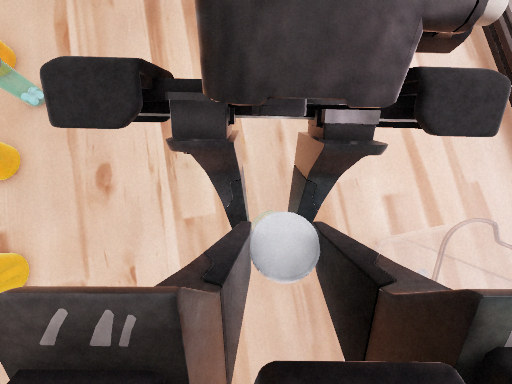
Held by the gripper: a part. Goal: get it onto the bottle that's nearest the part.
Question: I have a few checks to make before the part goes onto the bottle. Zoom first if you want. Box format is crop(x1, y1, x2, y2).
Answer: crop(220, 170, 370, 320)
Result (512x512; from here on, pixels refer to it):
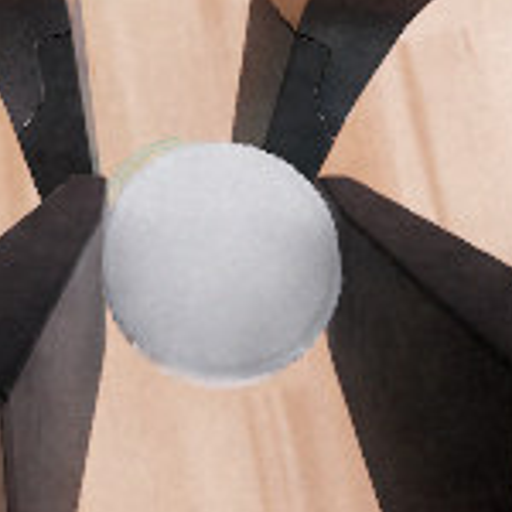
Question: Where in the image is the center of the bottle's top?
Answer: [196, 231]
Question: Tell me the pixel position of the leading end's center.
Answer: [216, 267]
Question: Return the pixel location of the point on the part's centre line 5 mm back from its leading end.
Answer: [219, 257]
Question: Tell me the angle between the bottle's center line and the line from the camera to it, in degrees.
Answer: 7°
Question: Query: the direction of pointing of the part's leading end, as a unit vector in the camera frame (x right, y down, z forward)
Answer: [0.03, 0.43, 0.90]
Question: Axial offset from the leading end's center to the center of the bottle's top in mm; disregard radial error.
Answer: Can't tell exactly when looking along the axis: about 3 to 15 mm. A look from the side would settle it.
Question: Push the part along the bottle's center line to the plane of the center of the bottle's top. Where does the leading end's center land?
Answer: [205, 264]
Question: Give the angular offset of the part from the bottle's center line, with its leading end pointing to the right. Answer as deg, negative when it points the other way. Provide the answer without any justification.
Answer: +4
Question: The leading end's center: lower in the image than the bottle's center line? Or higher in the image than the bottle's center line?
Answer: Lower
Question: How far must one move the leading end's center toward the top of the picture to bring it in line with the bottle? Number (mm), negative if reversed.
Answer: +4.0
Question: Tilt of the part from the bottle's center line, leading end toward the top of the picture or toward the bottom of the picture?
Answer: Down
